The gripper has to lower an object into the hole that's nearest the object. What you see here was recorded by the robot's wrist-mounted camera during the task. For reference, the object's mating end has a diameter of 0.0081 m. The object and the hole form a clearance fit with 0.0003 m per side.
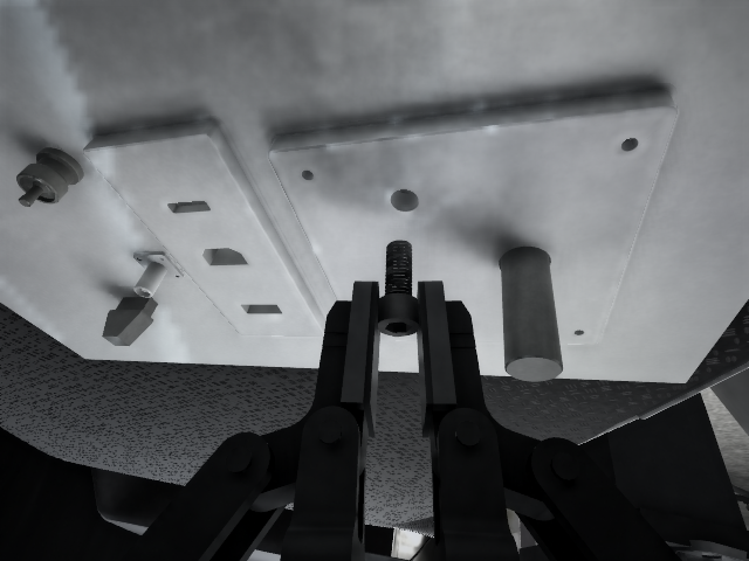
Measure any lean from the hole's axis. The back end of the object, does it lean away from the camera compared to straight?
Yes

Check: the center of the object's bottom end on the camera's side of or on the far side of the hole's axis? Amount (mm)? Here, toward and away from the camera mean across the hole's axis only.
8.7 mm to the far side

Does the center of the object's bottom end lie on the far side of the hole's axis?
Yes

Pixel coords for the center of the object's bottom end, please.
(399, 247)

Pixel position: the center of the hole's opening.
(404, 201)

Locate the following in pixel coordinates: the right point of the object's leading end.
(412, 248)

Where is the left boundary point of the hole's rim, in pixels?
(390, 198)

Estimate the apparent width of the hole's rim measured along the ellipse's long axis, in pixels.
28

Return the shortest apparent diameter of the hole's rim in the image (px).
21

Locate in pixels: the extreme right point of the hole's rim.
(418, 203)

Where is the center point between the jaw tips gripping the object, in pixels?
(398, 319)

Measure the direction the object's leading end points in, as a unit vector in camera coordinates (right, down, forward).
[0.04, -0.85, 0.52]

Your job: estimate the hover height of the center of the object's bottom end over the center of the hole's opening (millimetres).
12.2

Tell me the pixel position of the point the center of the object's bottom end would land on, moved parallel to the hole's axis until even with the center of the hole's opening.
(403, 220)
